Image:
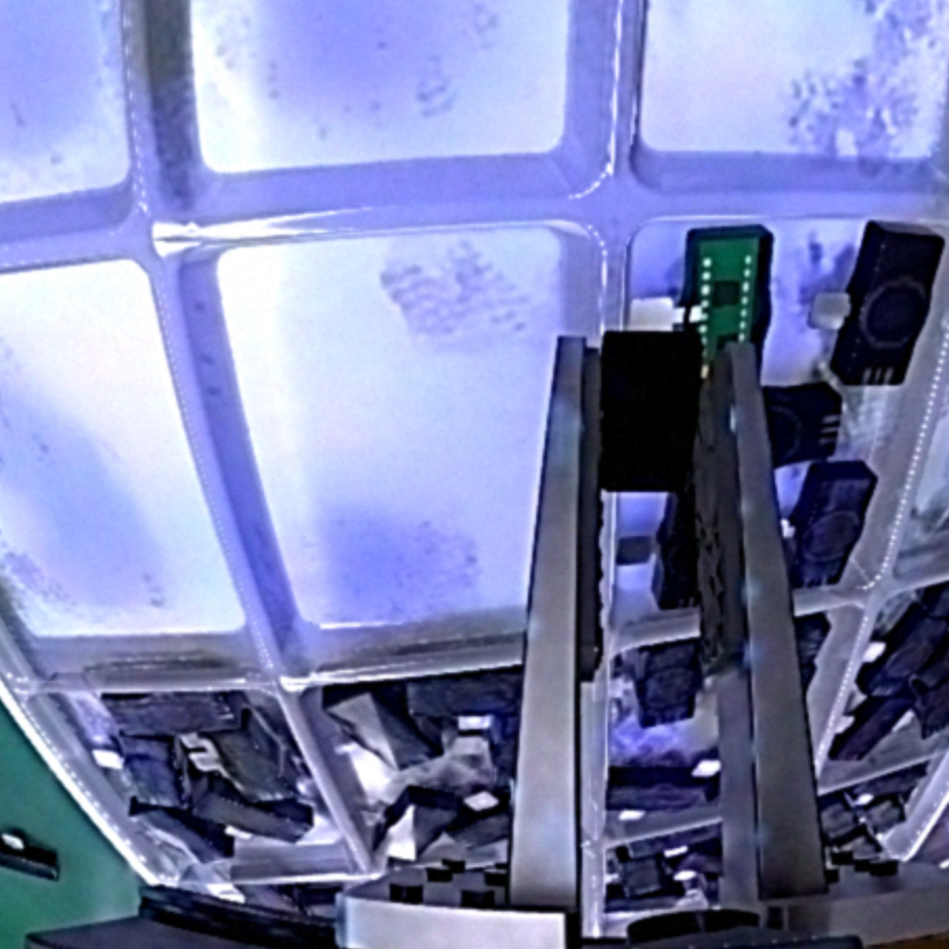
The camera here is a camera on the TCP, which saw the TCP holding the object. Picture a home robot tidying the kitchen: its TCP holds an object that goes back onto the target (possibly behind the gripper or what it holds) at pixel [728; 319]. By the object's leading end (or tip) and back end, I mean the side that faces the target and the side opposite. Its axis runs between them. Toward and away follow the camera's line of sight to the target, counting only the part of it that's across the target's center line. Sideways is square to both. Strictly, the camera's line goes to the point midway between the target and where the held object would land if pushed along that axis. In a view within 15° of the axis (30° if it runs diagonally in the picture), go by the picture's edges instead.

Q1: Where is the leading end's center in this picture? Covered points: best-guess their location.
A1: (648, 413)
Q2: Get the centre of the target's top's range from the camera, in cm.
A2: 14.4 cm
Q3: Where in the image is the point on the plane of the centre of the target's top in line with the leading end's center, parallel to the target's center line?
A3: (622, 362)
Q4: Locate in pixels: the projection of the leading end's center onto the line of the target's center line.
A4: (764, 364)
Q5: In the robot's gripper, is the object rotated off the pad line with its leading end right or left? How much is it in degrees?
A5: Hard to tell from this view: probably between 6° left and 23° right. I'd look again from closer, or from another side.
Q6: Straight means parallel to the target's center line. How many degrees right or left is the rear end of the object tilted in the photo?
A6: 16° left.
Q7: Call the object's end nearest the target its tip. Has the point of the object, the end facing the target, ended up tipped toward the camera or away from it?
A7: Toward the camera
